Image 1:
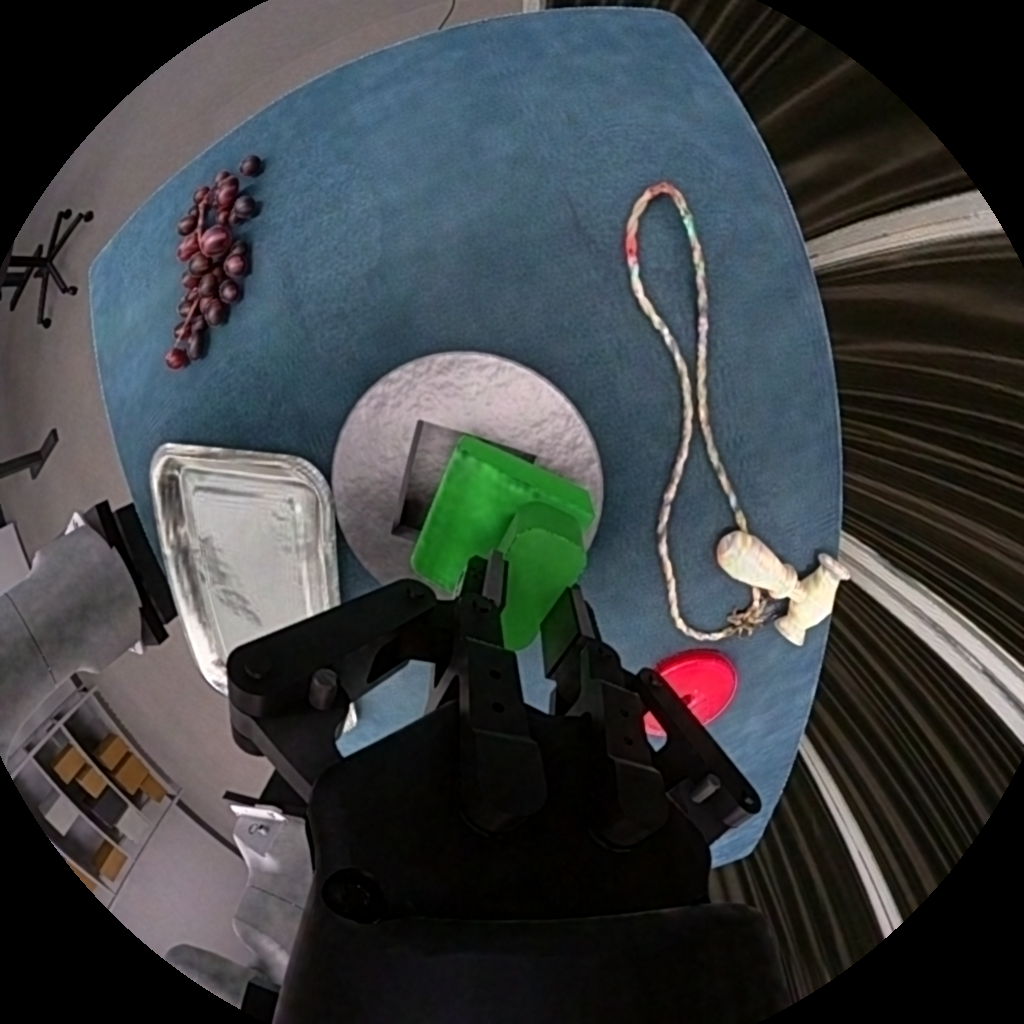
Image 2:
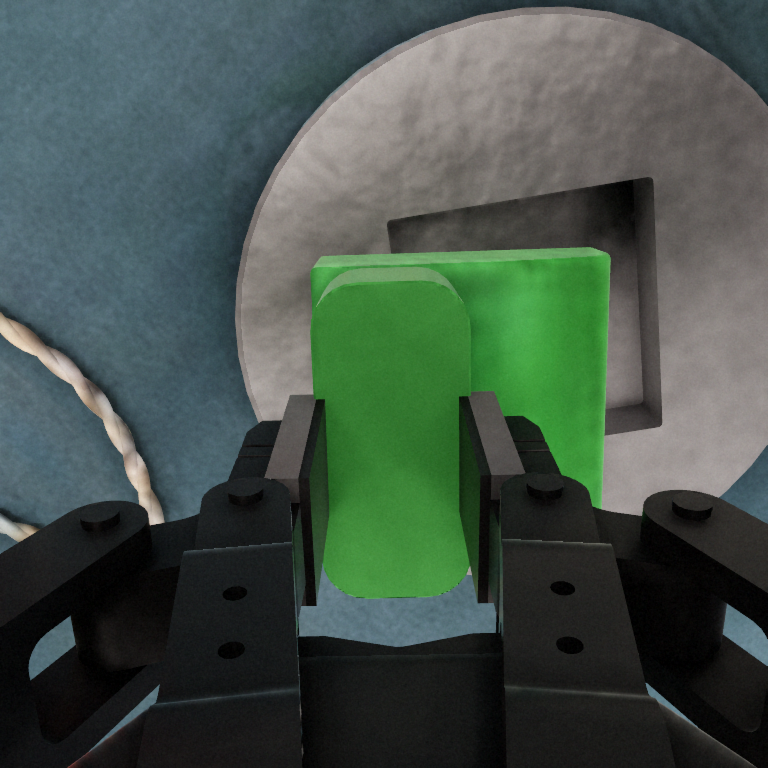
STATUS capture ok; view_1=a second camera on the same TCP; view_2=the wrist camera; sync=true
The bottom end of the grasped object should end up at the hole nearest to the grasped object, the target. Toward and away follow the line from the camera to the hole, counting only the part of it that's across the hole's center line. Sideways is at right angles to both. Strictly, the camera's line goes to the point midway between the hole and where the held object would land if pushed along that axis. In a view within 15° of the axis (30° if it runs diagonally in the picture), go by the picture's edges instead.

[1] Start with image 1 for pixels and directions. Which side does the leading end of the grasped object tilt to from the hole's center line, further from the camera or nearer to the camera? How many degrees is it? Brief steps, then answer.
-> If it were straight, the grasped object would be seen about 20° from end-on
It's seen about 28° from end-on
Its tail end leans 28 - 20 = 8° further from the camera, so its leading end points nearer to the camera
So: 8 degrees nearer
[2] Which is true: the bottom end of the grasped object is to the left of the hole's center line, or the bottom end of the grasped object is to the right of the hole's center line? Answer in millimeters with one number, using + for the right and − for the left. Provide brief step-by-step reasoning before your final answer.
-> Leading end at (499, 519), hole at (460, 497)
Gap along the axis ≈ 24.2 mm
Pushed straight in, it lands at (502, 504)
Its miss has a component of 41.9 px to the right
Scale that way ≈ 1.84 px/mm
Offset = 41.9 / 1.84 = 22.8 mm
So: 22.8
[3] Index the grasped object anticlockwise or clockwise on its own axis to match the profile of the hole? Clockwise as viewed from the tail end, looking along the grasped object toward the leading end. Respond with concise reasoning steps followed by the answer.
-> Across its leading end, its midline runs from (439, 492) to (557, 544)
Matched to the hole, that would run from (436, 499) to (560, 538)
So it's rolled about 7° clockwise
So: Anticlockwise
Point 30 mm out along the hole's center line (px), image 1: (449, 515)
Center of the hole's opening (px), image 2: (531, 329)
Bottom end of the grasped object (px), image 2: (457, 388)
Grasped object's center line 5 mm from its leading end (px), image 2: (459, 393)
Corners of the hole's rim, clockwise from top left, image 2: (386, 219), (653, 176), (662, 427), (424, 464)
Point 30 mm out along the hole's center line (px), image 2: (557, 368)
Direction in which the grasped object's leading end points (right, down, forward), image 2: [0.00, -0.24, 0.97]
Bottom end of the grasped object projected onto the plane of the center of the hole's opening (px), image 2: (447, 354)
